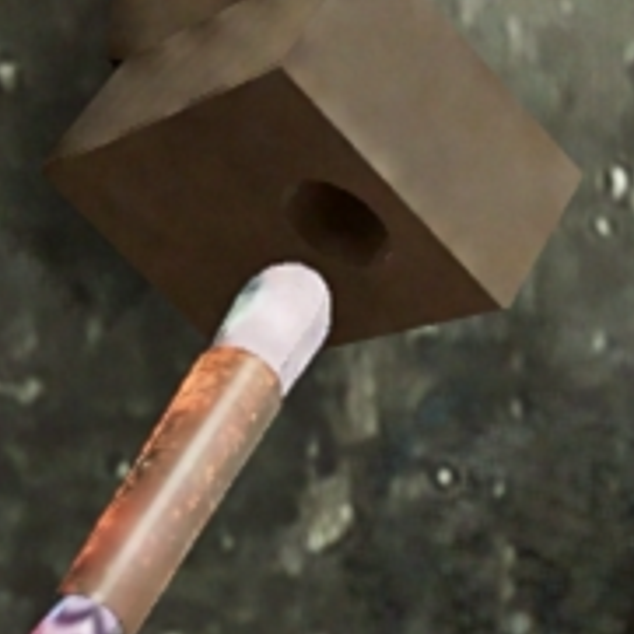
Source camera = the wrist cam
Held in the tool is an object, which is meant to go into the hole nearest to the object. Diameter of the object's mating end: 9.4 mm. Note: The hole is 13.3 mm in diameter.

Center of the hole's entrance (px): (335, 224)
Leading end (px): (306, 277)
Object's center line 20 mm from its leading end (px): (223, 409)
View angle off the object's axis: 48°
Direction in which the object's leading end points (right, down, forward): [0.42, -0.58, 0.70]
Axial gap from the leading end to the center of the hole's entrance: 0.0103 m
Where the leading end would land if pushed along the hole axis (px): (351, 208)
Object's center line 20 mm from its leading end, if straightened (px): (209, 424)
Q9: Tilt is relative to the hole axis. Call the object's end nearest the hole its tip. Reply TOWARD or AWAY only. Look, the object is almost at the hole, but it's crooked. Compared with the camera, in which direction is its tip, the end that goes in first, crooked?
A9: AWAY
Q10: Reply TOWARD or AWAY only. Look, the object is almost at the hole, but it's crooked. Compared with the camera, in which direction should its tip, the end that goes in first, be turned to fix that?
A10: TOWARD
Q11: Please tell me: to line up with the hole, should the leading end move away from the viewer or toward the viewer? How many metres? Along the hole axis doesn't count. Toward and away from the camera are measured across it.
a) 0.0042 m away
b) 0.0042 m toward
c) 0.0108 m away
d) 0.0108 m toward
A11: a
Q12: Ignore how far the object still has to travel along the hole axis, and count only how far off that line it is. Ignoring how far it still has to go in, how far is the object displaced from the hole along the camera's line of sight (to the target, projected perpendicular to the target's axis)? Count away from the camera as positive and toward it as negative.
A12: -4.2 mm
